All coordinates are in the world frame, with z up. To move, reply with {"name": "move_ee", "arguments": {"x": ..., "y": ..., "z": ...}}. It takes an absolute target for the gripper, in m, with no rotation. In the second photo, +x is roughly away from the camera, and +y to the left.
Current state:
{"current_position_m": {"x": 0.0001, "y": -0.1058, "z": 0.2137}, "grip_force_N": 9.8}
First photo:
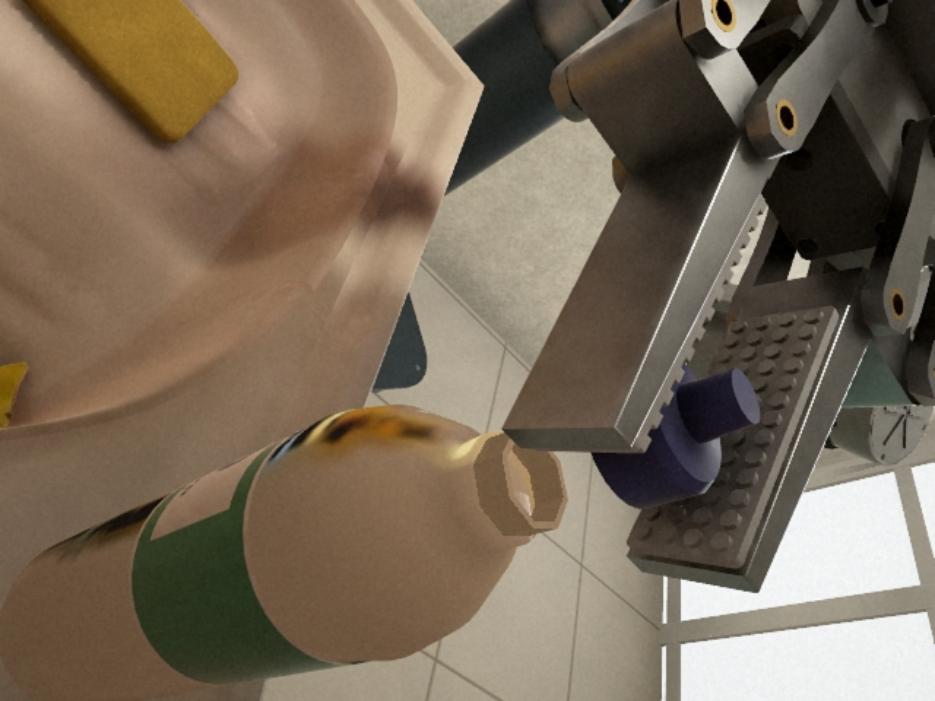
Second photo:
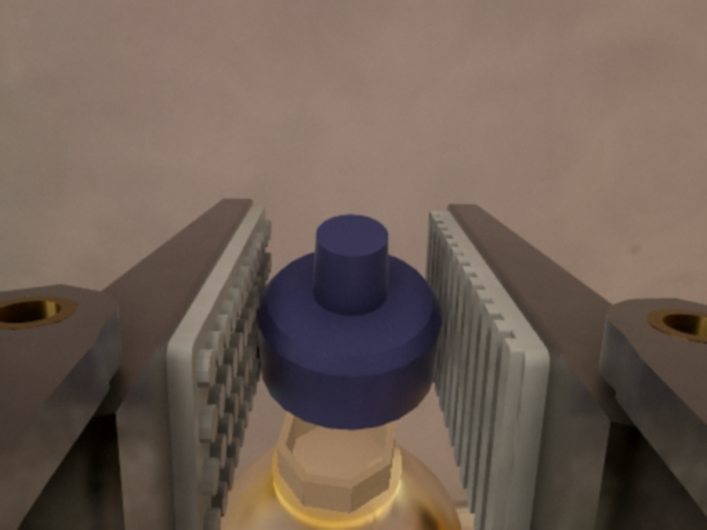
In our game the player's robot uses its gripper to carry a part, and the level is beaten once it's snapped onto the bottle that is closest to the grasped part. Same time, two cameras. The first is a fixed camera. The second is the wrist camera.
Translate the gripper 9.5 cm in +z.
{"name": "move_ee", "arguments": {"x": 0.0001, "y": -0.1058, "z": 0.3087}}
